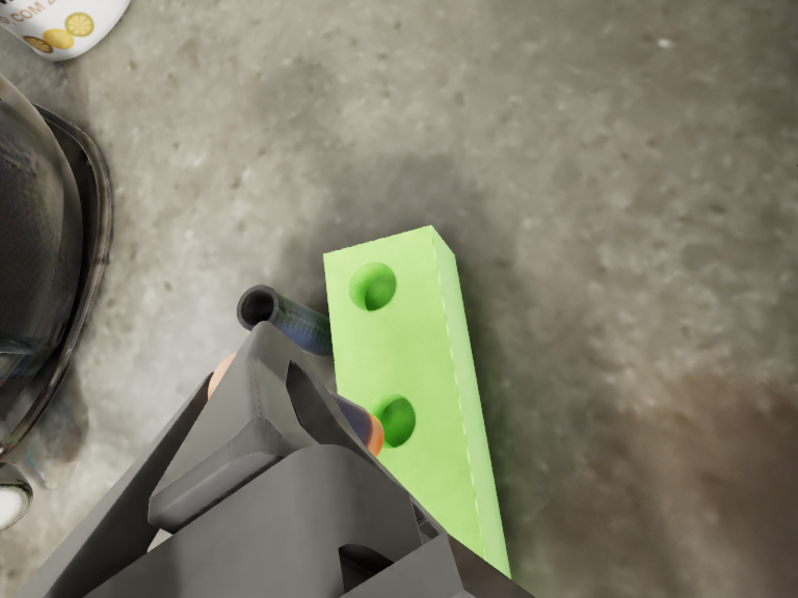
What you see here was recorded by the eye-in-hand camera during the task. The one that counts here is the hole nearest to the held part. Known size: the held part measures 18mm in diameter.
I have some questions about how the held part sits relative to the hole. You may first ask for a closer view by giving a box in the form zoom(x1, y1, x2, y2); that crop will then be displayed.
zoom(260, 330, 460, 530)
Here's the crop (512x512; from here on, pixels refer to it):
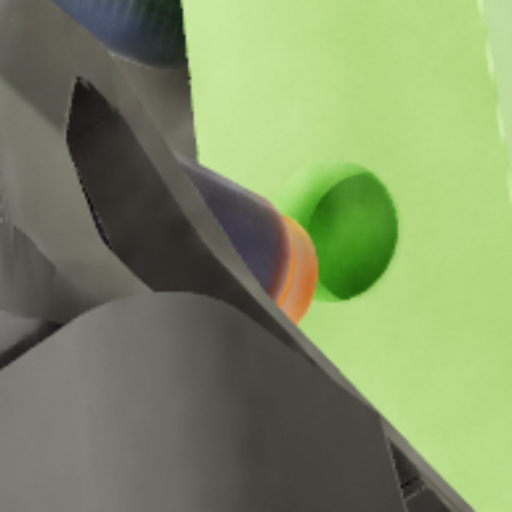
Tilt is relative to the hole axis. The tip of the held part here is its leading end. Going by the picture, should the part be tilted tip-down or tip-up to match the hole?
tip-up
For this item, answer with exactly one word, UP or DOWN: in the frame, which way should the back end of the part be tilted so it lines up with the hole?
DOWN
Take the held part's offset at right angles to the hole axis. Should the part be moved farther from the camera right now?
Yes
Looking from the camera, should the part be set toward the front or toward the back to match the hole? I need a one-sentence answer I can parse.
It should be set toward the back.
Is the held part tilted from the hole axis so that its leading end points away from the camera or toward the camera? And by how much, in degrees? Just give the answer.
toward, 12 degrees
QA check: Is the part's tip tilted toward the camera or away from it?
The tip is tilted 12° toward the camera.
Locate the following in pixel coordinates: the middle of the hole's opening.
(331, 230)
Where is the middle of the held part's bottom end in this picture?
(261, 280)
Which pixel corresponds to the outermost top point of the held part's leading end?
(279, 214)
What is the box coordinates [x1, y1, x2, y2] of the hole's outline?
[265, 159, 398, 302]
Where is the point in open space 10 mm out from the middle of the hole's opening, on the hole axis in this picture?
(305, 224)
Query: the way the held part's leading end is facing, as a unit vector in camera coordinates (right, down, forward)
[0.49, 0.41, 0.77]
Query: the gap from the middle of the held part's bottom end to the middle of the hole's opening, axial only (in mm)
31 mm
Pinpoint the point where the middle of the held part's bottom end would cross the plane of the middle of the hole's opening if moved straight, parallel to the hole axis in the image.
(346, 292)
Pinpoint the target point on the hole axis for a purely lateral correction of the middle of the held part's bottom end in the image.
(245, 210)
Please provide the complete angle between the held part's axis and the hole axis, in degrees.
15 degrees
